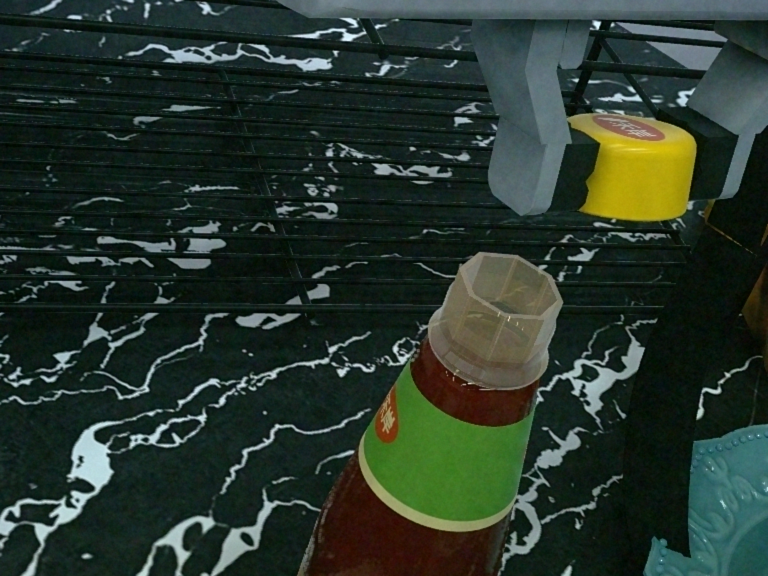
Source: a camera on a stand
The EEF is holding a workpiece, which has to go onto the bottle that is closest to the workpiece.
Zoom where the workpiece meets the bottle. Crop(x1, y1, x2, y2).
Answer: crop(368, 10, 768, 410)
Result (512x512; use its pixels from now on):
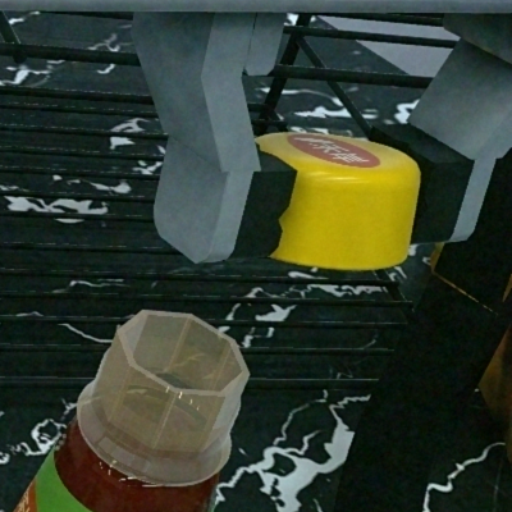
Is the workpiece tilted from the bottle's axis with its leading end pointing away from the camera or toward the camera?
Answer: Toward
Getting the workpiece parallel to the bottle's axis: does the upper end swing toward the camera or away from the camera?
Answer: Toward
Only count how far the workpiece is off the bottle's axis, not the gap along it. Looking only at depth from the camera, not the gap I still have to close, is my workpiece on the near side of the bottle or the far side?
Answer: It's on the far side.
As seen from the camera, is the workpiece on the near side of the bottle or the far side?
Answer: far
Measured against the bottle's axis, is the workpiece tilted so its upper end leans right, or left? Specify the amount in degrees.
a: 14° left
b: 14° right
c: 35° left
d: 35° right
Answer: a
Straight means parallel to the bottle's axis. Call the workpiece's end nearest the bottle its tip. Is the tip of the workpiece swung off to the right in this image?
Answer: Yes.
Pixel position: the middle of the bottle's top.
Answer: (183, 352)
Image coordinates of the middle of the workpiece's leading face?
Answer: (318, 243)
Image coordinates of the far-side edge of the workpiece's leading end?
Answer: (330, 223)
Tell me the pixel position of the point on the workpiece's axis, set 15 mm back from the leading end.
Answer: (331, 161)
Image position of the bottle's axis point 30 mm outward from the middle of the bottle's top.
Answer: (235, 220)
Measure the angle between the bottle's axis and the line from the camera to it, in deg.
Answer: 55°
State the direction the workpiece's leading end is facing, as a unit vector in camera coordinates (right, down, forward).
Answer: [-0.09, 0.94, 0.34]
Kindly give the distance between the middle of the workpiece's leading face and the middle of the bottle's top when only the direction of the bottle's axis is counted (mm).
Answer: 28 mm
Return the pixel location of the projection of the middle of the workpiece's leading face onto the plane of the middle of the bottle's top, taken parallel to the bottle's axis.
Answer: (265, 364)
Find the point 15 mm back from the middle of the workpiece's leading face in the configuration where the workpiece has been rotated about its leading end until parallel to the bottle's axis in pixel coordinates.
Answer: (349, 174)
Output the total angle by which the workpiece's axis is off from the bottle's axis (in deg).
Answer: 20°
